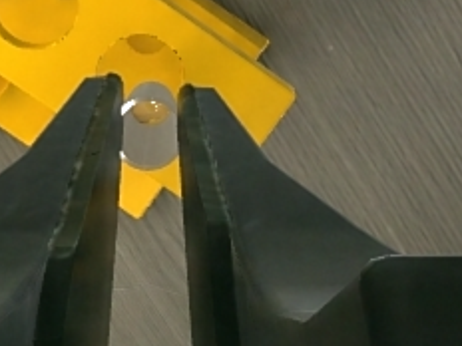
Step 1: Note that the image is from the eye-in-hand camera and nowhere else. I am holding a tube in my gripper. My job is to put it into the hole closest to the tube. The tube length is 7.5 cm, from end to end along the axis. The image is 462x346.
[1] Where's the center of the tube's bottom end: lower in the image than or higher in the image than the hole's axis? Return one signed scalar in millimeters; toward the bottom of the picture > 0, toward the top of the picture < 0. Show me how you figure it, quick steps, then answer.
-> Leading end at [151, 103], hole at [140, 78]
Gap along the axis ≈ 3.5 mm
Pushed straight in, it lands at [151, 100]
Its miss has a component of 22.0 px toward the bottom of the picture
Scale that way ≈ 3.96 px/mm
Offset = 22.0 / 3.96 = 5.6 mm
Answer: +5.6
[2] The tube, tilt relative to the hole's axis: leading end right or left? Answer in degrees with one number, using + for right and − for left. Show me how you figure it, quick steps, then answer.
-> Leading end at [151, 103]
50 mm back along its center line: [149, 120]
If it were straight, that would be at [146, 164]
The difference has a component of 3.3 px right
At about 5.3 px/mm, that's 3.3 / 5.3 = 0.6 mm
Its rear end leans asin(0.6 / 50) = 1° that way, so its leading end points left
Answer: -1
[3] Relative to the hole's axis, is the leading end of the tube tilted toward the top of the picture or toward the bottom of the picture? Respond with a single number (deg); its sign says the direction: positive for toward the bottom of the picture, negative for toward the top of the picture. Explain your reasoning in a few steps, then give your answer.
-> Leading end at [151, 103]
50 mm back along its center line: [149, 120]
If it were straight, that would be at [146, 164]
The difference has a component of 42.5 px toward the top of the picture
At about 5.14 px/mm, that's 42.5 / 5.14 = 8.3 mm
Its rear end leans asin(8.3 / 50) = 10° that way, so its leading end points toward the bottom of the picture
Answer: +10
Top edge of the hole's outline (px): [139, 35]
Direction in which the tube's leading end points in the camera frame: [-0.05, 0.04, 1.00]
